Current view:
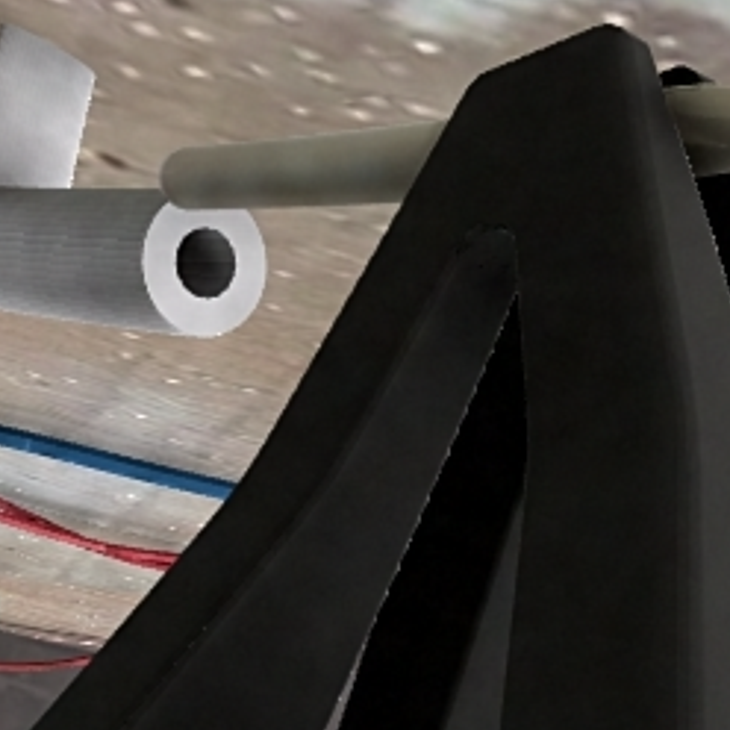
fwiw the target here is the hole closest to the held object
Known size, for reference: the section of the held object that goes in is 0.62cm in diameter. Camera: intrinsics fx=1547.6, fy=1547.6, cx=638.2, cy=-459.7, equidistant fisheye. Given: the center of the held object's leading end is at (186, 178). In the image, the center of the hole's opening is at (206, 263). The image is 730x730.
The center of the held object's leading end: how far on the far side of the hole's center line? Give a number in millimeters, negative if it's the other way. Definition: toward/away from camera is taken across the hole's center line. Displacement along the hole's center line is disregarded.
-5

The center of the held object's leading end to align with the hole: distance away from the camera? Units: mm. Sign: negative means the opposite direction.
5

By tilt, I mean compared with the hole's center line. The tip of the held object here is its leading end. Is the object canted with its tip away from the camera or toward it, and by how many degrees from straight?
Tip away from the camera, 5.1°

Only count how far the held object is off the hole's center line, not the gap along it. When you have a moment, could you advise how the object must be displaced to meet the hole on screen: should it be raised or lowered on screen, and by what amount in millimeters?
Lowered, 8 mm

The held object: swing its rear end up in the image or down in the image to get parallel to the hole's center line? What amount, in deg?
Down, 0.8°
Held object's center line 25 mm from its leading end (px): (335, 169)
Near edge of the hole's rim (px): (175, 263)
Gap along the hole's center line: 5 mm
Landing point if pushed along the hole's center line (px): (160, 178)
